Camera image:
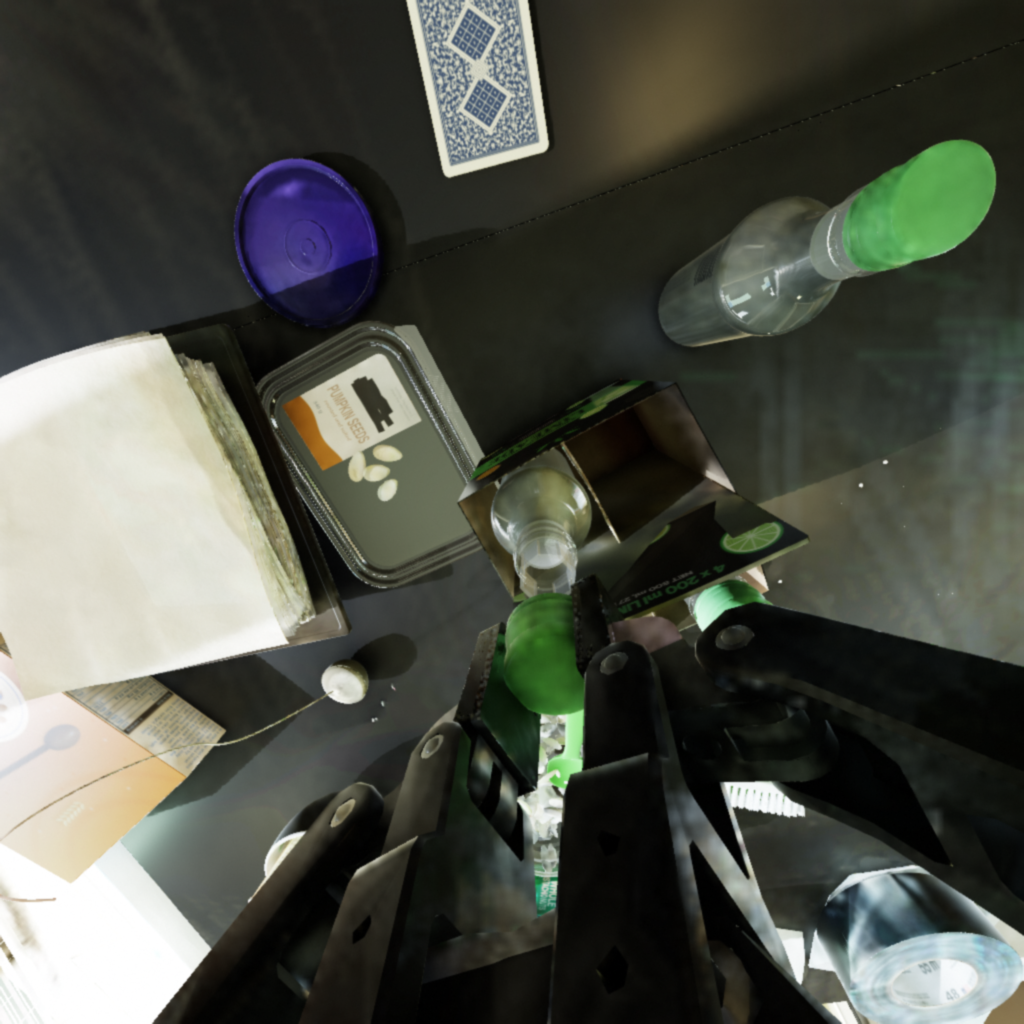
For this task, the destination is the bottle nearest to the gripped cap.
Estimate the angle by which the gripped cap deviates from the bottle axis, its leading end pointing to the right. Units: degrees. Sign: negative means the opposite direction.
0
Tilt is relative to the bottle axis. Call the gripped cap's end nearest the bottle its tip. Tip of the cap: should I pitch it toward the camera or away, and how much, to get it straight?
Away, 4°
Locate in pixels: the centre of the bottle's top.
[547, 579]
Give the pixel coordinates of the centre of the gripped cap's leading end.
[551, 630]
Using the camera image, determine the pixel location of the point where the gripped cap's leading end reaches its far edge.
[555, 665]
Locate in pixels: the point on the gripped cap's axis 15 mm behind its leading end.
[556, 671]
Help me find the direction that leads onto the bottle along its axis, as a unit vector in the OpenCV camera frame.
[0.03, -0.31, 0.95]
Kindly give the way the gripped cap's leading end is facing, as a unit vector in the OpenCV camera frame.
[0.02, -0.38, 0.92]
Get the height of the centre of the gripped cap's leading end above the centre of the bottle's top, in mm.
30 mm
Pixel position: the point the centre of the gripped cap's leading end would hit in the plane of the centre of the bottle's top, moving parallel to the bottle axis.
[546, 579]
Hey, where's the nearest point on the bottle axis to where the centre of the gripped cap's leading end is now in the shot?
[553, 630]
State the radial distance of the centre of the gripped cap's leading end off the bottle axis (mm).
0 mm
